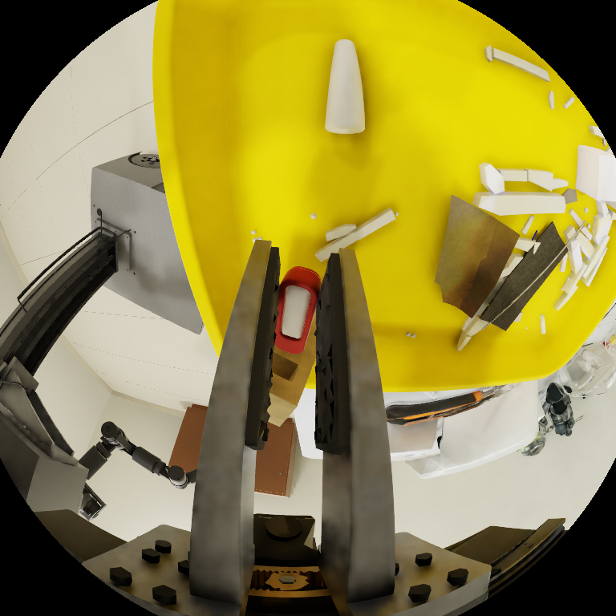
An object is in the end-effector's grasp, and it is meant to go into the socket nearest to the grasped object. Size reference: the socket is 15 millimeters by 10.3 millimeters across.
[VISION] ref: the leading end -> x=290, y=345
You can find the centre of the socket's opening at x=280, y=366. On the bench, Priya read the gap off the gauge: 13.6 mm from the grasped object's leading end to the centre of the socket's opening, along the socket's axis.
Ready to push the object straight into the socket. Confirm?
Not yet. Tilt the object's tail end 8 degrees to the right and 8 degrees away from the viewer, pivoting on its leading end. Turn it 6 degrees clockwise, as seen from its tail end. Shift the object 1.9 mm toward the viewer. Then slide it straight in.

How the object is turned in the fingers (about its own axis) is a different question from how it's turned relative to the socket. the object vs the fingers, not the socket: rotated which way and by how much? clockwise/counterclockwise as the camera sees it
clockwise, 14°

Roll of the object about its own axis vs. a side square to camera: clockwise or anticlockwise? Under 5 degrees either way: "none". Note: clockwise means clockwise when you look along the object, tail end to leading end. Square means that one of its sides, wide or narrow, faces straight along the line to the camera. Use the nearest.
Clockwise

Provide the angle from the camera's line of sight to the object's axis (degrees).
32

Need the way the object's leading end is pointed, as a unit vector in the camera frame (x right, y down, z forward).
[-0.16, 0.65, 0.74]

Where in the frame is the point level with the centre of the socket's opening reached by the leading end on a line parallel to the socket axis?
x=281, y=362

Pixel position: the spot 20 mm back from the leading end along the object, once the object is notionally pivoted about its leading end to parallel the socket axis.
x=306, y=312
